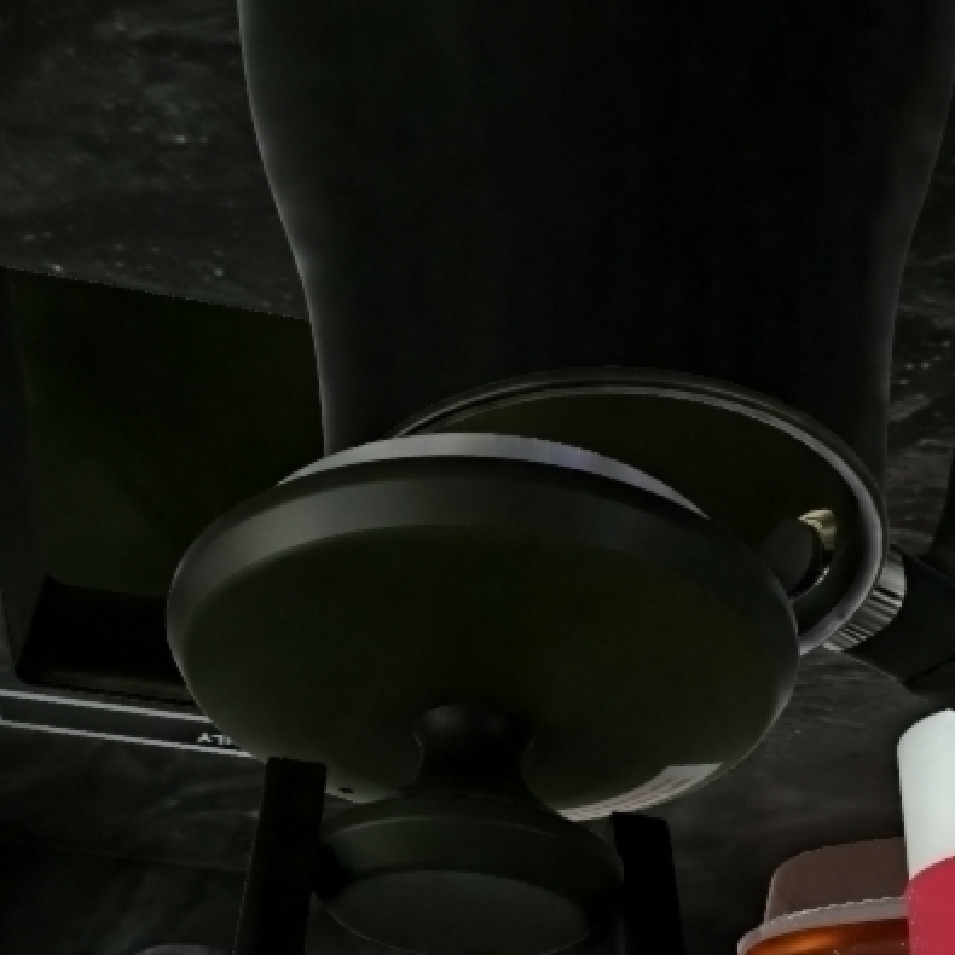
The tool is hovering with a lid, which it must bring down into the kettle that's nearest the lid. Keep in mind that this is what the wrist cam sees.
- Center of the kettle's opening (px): x=602, y=570
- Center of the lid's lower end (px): x=484, y=593
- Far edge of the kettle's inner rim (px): x=592, y=699
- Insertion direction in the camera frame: [0.05, -0.79, 0.61]
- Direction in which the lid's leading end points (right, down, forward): [0.07, -0.80, 0.60]
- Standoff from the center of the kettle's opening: 11.0 mm
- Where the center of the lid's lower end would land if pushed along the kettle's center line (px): x=488, y=529
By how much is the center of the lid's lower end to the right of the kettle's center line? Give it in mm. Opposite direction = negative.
-16.6
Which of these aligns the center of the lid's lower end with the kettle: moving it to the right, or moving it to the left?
Right
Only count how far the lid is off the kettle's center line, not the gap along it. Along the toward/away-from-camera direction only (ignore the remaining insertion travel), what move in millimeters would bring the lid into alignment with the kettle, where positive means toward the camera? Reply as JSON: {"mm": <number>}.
{"mm": -9.6}
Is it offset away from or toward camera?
Toward
